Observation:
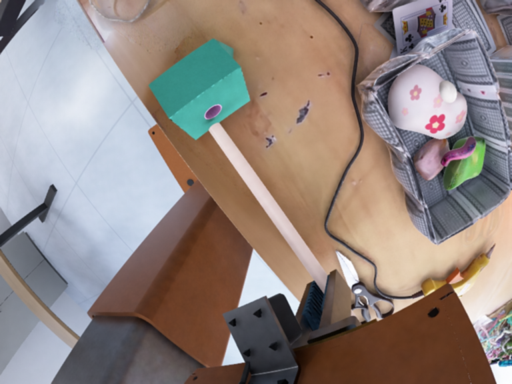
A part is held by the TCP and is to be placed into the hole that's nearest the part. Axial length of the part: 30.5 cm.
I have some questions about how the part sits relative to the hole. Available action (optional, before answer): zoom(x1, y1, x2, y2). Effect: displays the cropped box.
zoom(170, 90, 270, 190)
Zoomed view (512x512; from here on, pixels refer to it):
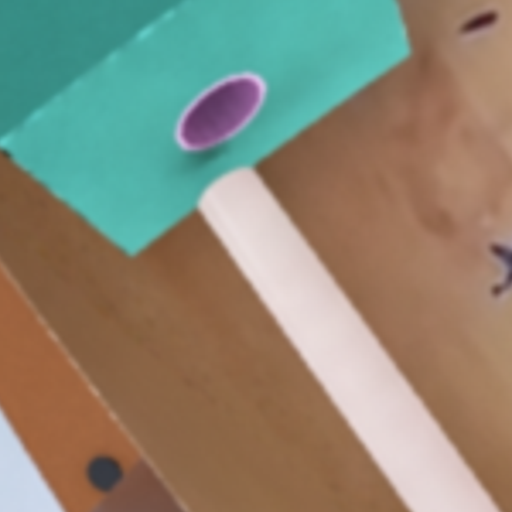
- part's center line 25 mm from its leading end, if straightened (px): [312, 306]
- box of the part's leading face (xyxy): [198, 166, 255, 212]
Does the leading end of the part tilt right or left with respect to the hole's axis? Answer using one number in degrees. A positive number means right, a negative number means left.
0
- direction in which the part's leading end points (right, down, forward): [-0.57, -0.81, 0.14]
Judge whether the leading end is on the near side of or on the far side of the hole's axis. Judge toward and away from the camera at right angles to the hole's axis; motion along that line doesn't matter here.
far side
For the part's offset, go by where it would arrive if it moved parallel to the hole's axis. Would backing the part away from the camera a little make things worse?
Yes
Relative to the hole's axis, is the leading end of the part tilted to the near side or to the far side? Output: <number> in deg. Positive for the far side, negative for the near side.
1
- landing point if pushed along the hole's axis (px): [200, 154]
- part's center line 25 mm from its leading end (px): [311, 306]
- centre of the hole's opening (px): [221, 112]
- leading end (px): [226, 189]
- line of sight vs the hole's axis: 61°
